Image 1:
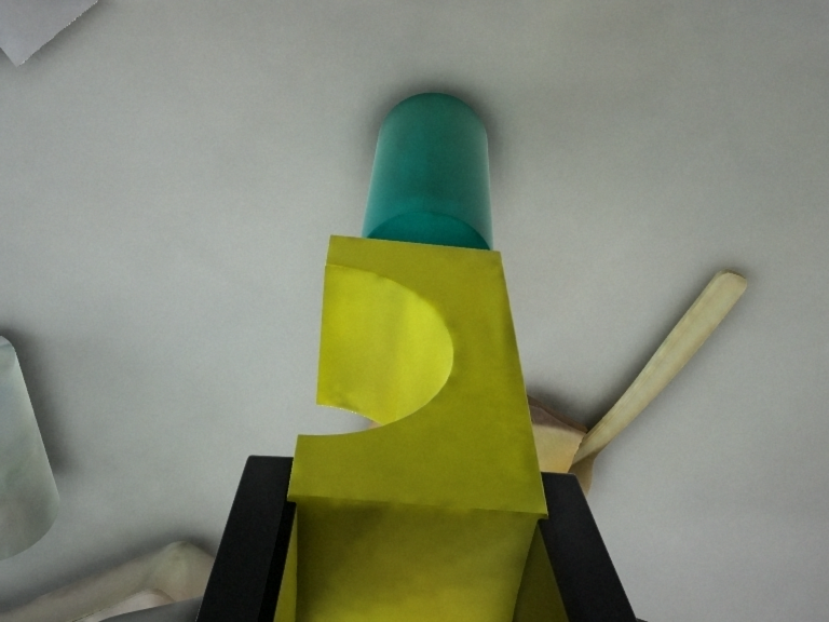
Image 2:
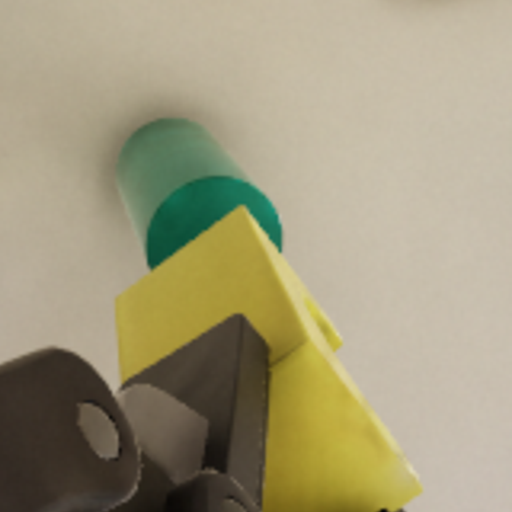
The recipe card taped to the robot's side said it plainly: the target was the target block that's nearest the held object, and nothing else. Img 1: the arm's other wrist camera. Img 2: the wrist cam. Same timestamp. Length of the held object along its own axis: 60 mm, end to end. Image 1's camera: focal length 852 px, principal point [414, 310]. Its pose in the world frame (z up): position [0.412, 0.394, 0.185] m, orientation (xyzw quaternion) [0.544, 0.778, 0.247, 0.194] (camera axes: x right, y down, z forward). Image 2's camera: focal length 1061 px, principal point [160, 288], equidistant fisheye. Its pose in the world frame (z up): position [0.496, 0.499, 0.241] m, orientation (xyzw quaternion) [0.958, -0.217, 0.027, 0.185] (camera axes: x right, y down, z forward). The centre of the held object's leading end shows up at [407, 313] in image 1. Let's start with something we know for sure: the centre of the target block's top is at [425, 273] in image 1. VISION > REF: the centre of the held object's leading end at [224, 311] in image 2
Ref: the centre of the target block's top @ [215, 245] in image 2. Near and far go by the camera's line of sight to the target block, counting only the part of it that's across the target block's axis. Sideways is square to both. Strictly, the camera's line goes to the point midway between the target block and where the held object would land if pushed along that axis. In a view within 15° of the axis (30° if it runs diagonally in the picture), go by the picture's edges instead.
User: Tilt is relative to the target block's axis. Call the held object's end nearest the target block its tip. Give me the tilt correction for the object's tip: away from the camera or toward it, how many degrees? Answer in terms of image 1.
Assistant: Toward the camera, 3°
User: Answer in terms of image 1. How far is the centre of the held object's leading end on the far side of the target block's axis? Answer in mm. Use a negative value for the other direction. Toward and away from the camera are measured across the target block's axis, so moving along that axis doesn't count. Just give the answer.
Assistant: -5.5
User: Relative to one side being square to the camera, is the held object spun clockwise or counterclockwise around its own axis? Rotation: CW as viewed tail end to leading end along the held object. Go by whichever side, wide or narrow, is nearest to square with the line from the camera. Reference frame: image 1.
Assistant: clockwise
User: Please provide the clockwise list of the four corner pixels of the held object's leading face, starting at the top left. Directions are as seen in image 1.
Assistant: [330, 233], [501, 250], [475, 384], [320, 370]
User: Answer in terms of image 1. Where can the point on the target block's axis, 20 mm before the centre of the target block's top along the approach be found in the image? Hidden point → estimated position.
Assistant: [422, 334]
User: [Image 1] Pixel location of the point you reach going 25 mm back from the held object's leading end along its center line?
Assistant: [406, 402]
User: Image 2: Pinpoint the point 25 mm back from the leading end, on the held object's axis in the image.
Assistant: [243, 369]
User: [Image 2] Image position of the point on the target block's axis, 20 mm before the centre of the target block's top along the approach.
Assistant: [235, 278]
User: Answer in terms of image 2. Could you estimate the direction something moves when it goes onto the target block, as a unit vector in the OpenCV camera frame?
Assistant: [-0.13, -0.34, 0.93]
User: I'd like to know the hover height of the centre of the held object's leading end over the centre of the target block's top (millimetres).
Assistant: 21.1
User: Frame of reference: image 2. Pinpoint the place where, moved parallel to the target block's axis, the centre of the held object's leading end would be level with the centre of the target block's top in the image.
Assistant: [204, 273]
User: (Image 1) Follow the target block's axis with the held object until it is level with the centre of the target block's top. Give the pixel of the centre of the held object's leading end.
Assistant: [411, 250]
